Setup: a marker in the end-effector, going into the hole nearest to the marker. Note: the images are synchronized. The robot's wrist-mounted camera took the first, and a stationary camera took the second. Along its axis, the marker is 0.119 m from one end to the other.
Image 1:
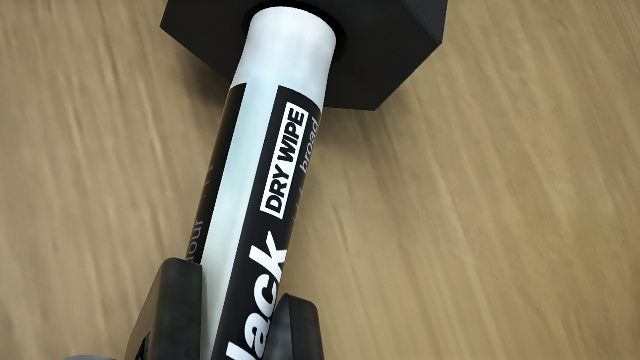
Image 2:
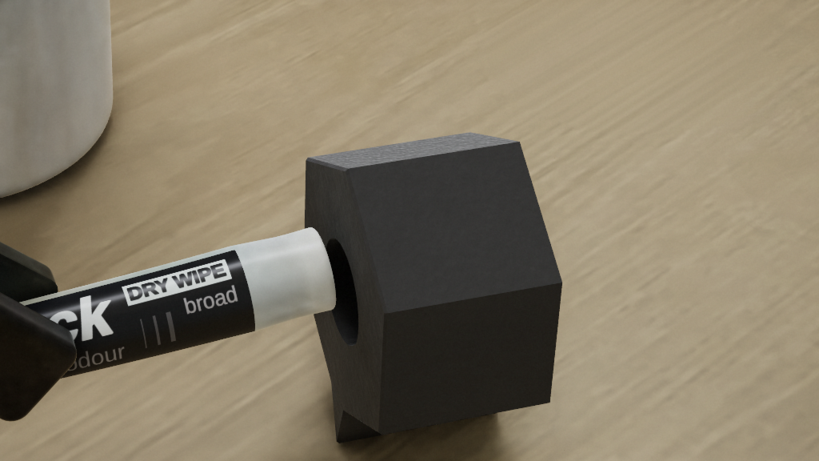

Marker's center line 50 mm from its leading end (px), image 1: (237, 255)
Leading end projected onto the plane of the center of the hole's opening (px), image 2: (339, 266)
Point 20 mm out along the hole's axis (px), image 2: (250, 308)
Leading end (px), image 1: (293, 31)

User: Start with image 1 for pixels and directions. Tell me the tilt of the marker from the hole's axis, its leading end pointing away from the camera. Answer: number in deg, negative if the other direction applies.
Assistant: -5

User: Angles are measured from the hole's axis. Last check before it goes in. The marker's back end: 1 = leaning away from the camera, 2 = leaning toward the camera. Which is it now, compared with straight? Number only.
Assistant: 1
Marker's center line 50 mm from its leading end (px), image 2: (93, 326)
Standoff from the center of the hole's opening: 4 mm
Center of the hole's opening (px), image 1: (294, 36)
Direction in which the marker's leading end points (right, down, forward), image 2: [0.94, -0.23, 0.24]
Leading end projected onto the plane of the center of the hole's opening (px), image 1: (297, 18)
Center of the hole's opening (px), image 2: (341, 293)
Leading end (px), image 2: (323, 268)

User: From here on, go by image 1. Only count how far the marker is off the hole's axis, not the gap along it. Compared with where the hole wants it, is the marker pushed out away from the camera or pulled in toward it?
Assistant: Pulled in

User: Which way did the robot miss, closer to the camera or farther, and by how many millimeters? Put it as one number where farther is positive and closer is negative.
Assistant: -6 mm

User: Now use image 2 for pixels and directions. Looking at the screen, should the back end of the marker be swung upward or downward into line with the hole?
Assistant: upward

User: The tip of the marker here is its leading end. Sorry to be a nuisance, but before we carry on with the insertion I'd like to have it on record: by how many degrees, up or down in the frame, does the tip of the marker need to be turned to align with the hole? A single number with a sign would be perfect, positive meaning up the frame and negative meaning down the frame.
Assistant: -4°
